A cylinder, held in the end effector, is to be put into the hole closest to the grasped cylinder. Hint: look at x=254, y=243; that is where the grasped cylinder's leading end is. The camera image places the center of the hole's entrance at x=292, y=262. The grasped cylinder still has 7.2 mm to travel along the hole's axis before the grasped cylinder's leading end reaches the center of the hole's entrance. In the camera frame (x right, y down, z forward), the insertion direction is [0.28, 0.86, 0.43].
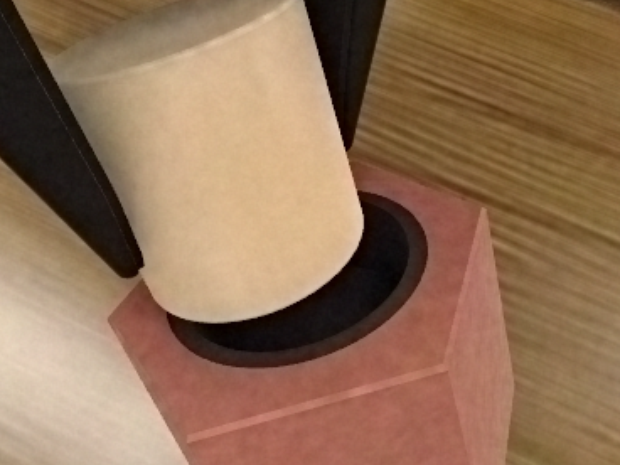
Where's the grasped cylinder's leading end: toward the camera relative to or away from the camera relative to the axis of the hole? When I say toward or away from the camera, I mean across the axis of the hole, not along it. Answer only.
Toward
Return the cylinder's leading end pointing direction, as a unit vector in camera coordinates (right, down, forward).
[0.29, 0.85, 0.44]
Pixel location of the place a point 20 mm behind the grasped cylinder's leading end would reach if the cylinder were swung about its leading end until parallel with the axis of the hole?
x=202, y=108
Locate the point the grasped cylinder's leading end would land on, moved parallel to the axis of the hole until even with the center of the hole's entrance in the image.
x=270, y=284
